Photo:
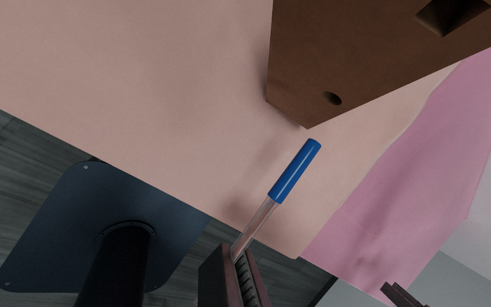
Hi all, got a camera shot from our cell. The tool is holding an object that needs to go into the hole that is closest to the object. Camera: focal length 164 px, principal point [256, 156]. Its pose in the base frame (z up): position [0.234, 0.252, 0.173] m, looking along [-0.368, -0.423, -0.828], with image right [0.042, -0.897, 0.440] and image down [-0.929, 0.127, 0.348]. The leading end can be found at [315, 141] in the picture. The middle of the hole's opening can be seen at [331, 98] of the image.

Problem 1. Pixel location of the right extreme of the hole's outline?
[341, 103]
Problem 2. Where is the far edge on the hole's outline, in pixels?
[328, 102]
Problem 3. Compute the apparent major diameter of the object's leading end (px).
16
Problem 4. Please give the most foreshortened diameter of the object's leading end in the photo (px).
4
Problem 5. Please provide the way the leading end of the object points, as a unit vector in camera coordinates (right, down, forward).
[0.58, -0.82, -0.04]
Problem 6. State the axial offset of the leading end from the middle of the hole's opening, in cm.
2.22
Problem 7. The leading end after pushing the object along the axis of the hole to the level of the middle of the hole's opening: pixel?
[337, 109]
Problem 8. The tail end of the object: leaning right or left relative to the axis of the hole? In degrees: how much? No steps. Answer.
1° left
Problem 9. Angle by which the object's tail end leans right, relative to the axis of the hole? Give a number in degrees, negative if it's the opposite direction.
-1
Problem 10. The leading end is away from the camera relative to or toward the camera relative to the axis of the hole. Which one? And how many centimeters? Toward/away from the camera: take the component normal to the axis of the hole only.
0.74 cm away
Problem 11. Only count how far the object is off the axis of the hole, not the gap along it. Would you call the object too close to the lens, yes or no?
No
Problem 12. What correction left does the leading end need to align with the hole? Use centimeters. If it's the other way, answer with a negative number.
0.62
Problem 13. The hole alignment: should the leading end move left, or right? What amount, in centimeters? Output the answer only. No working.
0.62 cm left
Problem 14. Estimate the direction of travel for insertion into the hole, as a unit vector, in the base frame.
[0.81, -0.59, 0.00]
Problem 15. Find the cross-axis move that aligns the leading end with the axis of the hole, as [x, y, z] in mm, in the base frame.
[5.6, 7.8, 0.7]
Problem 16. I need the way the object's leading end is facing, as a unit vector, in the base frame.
[0.80, -0.60, 0.01]
